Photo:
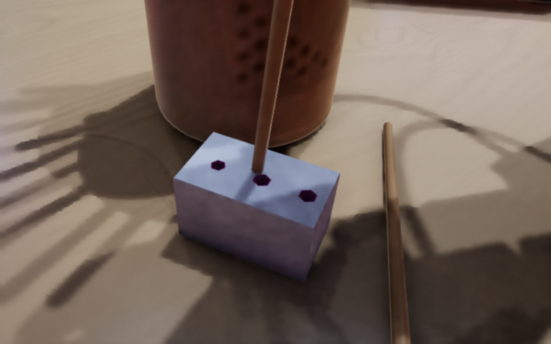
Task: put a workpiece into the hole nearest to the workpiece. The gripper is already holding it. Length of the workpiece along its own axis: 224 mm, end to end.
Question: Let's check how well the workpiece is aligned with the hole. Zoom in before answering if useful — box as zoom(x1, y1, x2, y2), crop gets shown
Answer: zoom(200, 100, 300, 200)
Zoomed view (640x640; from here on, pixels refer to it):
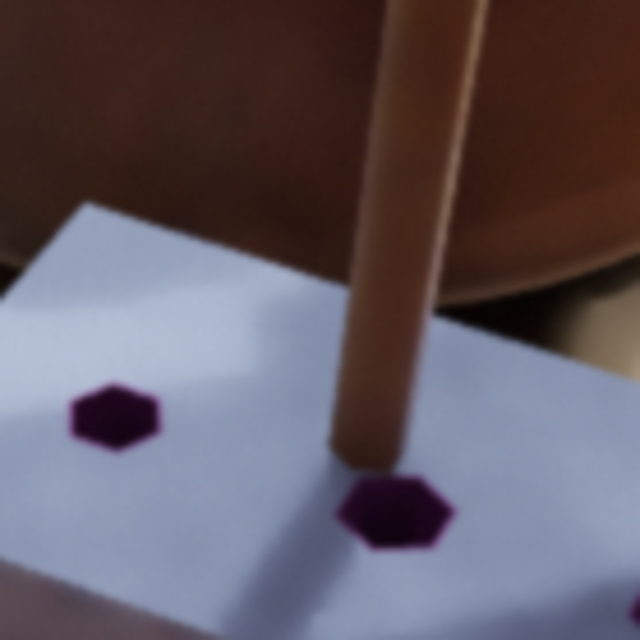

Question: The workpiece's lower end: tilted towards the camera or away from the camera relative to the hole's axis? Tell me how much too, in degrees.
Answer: towards, 2.7 degrees

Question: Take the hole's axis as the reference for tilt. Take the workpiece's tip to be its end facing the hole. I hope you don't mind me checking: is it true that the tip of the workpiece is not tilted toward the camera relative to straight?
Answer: No

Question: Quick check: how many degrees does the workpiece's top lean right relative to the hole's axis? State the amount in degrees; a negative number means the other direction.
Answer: 4.2

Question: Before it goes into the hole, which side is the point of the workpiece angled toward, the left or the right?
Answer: It's angled toward the left.

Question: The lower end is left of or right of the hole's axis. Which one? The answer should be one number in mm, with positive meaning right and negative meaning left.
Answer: -1.9

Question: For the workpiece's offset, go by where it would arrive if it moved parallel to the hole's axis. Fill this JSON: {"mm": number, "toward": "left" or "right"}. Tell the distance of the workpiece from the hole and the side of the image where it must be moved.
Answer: {"mm": 1.9, "toward": "right"}

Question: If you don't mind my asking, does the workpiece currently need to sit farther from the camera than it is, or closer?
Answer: closer

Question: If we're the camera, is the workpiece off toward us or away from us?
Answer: away from us

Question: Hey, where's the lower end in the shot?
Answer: x=368, y=448

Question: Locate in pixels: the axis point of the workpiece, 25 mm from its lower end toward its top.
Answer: x=423, y=93

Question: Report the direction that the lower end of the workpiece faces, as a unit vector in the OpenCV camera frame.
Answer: [-0.14, 0.76, 0.64]

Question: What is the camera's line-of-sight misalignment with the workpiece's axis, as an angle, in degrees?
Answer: 50.1 degrees

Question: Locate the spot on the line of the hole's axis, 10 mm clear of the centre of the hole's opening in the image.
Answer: x=405, y=383

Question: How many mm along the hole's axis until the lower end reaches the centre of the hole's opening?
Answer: 0.8 mm

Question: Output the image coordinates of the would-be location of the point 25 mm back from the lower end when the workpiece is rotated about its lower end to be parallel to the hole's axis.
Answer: x=388, y=102

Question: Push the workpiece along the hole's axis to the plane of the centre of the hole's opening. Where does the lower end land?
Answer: x=367, y=458
